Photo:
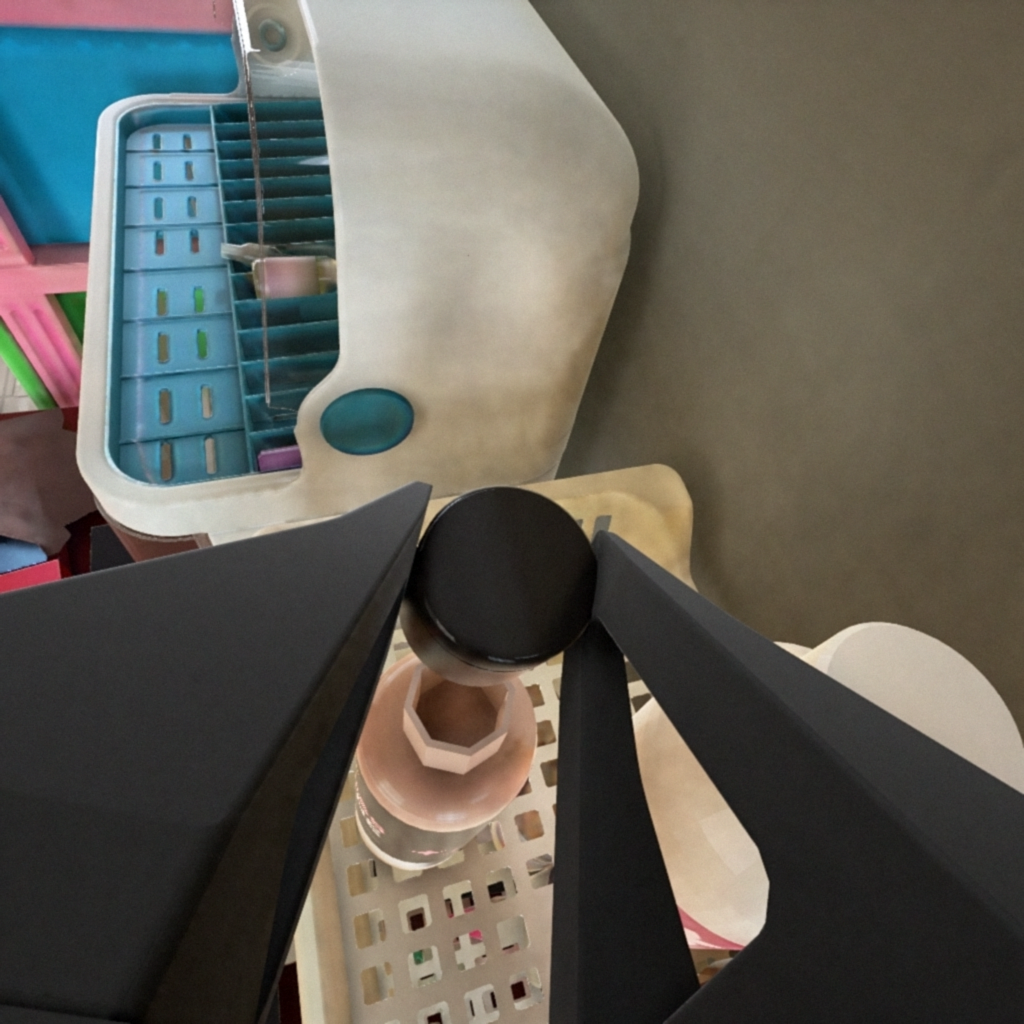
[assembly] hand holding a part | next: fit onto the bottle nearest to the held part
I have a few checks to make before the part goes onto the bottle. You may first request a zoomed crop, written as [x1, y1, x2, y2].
[350, 460, 700, 810]
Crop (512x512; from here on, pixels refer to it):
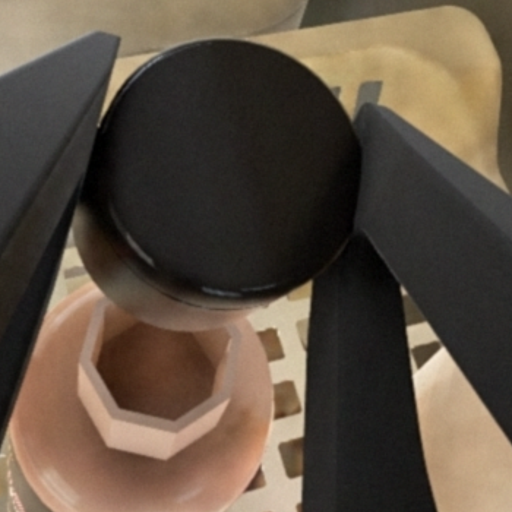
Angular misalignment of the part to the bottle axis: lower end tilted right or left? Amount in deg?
Left, 7°
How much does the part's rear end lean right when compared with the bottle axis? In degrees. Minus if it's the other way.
7
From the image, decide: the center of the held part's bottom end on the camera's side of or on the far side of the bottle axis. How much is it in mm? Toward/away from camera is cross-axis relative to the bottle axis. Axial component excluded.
Far side, 7 mm
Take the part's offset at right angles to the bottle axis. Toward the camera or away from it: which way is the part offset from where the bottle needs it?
Away
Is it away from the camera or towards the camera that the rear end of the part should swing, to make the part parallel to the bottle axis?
Away
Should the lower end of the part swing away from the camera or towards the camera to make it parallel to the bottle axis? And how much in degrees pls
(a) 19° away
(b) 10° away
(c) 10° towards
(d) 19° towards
c
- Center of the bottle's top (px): [162, 348]
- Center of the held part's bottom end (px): [189, 211]
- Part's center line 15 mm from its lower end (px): [216, 173]
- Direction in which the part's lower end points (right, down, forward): [-0.23, 0.38, 0.90]
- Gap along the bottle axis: 27 mm
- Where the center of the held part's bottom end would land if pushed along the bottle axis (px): [169, 295]
